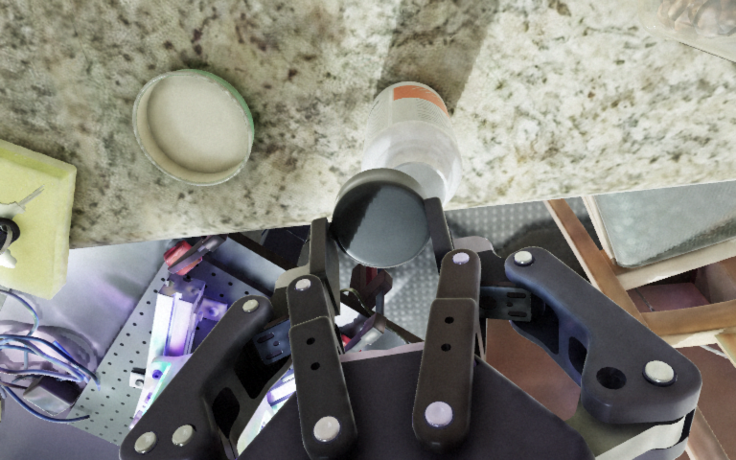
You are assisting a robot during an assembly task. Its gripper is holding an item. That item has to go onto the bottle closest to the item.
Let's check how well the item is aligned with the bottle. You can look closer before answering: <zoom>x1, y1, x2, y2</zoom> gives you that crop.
<zoom>310, 80, 520, 290</zoom>
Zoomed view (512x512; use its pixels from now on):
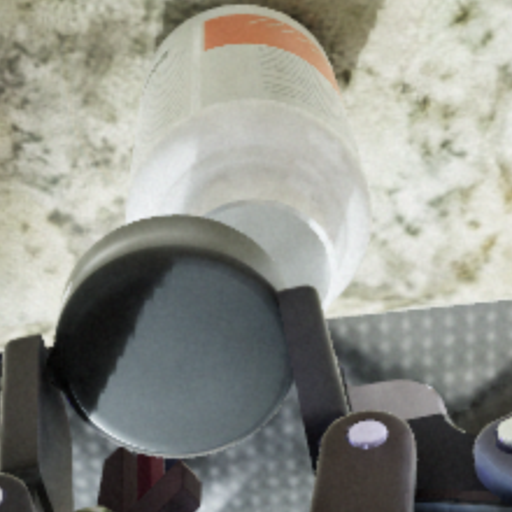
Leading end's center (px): (175, 320)
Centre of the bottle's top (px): (252, 277)
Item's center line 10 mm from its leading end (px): (175, 349)
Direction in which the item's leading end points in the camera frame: [0.03, -0.51, 0.86]
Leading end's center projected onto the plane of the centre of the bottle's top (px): (177, 268)

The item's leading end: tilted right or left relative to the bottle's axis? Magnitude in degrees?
Left, 1°

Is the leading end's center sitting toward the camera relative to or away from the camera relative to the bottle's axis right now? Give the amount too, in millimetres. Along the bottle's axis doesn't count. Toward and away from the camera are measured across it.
Toward, 2.3 mm

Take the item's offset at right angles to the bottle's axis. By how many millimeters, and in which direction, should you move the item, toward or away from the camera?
2.3 mm away from the camera
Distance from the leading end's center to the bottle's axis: 14.1 mm
